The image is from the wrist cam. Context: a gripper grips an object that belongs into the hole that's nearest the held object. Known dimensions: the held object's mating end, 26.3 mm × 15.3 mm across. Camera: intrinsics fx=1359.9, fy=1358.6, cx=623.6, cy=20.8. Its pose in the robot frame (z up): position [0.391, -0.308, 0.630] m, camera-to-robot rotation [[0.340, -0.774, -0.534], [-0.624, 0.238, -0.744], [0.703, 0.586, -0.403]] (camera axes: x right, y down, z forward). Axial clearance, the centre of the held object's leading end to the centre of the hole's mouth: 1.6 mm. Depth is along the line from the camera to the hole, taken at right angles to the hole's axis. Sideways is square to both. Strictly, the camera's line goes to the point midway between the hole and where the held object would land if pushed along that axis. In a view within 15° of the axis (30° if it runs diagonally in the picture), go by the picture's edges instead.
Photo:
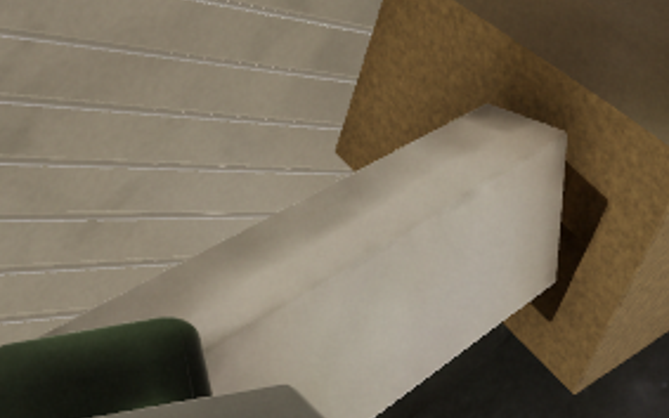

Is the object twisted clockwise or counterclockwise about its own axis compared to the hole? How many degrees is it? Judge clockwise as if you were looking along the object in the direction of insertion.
counterclockwise, 20 degrees
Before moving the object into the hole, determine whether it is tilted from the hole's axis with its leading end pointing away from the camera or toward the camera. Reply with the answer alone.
away
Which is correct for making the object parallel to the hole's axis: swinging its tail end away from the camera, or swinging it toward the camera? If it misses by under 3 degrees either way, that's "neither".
away
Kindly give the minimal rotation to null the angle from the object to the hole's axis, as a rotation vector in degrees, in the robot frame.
[-7, 0, 3]
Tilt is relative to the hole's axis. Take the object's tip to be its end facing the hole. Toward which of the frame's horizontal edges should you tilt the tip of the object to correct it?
Toward the bottom edge
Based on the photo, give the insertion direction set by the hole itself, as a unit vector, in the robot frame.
[0.00, -1.00, 0.00]
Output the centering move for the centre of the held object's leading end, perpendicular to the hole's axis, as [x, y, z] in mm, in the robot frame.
[-4.5, 0.0, 4.9]
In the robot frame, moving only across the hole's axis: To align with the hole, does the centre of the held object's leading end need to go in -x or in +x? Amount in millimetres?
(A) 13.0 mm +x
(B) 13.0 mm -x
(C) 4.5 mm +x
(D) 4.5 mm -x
D
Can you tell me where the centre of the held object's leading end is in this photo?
(522, 192)
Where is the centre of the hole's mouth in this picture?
(542, 229)
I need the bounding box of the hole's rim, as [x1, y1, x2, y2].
[481, 130, 609, 323]
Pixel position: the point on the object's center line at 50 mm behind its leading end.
(287, 340)
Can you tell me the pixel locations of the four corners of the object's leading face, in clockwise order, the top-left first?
(487, 100), (570, 130), (557, 282), (478, 249)
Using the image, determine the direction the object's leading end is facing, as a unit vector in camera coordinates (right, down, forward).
[0.52, -0.27, 0.81]
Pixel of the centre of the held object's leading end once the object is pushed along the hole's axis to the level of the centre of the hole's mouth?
(529, 188)
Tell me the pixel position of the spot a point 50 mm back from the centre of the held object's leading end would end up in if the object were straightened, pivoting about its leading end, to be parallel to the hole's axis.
(254, 323)
